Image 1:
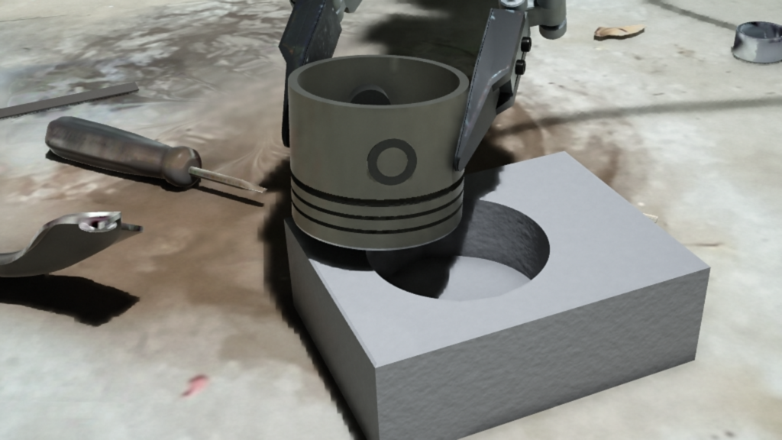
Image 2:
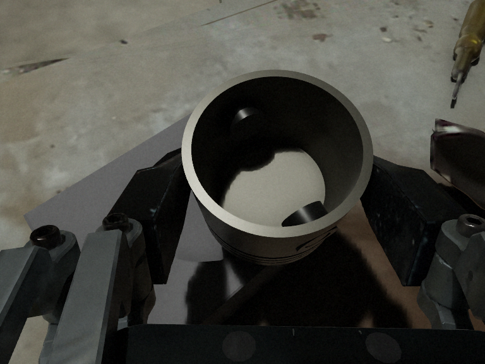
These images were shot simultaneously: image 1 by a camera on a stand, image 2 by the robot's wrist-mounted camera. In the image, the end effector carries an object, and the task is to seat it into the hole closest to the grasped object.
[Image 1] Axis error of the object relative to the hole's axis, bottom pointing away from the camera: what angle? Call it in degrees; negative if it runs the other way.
-6
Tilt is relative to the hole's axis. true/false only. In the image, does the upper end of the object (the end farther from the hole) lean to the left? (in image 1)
false
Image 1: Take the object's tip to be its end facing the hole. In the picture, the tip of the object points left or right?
left
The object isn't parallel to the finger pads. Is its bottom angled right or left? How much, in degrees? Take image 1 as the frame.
0°
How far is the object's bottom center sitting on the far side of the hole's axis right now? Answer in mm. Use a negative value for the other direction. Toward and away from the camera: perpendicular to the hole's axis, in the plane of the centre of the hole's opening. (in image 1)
14
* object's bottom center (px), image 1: (377, 212)
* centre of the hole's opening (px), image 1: (457, 245)
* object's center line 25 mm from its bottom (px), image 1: (377, 148)
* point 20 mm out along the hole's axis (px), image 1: (457, 196)
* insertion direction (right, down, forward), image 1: [0.04, 0.85, 0.53]
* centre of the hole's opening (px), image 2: (203, 196)
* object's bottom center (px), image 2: (268, 198)
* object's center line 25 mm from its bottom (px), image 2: (271, 176)
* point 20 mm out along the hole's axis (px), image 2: (198, 174)
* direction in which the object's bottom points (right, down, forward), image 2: [0.02, 0.40, 0.92]
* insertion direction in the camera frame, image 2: [0.01, 0.51, 0.86]
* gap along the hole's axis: 6 mm
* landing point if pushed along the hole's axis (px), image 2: (267, 204)
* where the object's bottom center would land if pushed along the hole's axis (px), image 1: (377, 226)
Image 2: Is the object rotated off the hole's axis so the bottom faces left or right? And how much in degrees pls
1° right
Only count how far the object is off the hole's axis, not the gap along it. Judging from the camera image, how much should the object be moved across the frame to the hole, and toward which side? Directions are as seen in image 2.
31 mm toward the left
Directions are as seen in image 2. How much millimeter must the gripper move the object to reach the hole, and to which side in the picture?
31 mm to the left
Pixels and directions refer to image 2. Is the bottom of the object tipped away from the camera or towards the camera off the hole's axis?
away
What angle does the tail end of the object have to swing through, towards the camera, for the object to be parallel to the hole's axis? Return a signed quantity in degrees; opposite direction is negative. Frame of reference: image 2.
-7
